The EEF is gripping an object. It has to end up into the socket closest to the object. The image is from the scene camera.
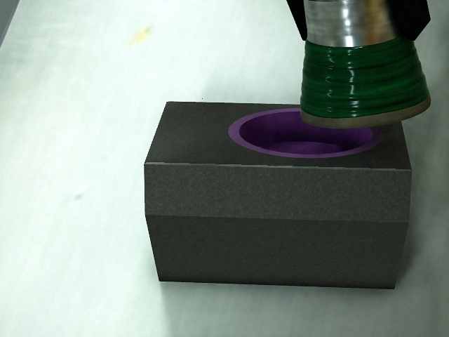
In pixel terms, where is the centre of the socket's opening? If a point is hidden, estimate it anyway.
[305, 131]
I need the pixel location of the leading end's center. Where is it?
[365, 109]
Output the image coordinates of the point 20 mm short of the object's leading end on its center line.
[360, 65]
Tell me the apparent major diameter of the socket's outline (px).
133 px
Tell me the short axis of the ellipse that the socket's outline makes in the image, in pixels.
43 px
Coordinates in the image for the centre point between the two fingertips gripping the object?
[364, 29]
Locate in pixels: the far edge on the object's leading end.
[365, 92]
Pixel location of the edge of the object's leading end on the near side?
[366, 128]
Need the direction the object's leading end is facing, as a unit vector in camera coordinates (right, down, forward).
[0.14, 0.94, 0.30]
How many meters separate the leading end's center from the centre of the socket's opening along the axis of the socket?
0.0125 m
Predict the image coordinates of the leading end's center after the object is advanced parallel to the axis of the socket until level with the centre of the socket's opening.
[364, 136]
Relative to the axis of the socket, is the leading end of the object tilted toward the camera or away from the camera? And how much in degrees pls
Toward, 2°
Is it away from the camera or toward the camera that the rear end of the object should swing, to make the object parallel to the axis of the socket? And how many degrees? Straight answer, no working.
Toward, 2°
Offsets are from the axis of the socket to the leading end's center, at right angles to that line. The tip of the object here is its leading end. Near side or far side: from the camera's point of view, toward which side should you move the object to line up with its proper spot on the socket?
Far side
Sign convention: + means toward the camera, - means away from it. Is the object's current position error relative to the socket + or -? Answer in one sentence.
The error is +.
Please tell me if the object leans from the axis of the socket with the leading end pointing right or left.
Right
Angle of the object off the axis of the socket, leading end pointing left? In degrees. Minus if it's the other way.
-8
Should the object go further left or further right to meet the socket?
left
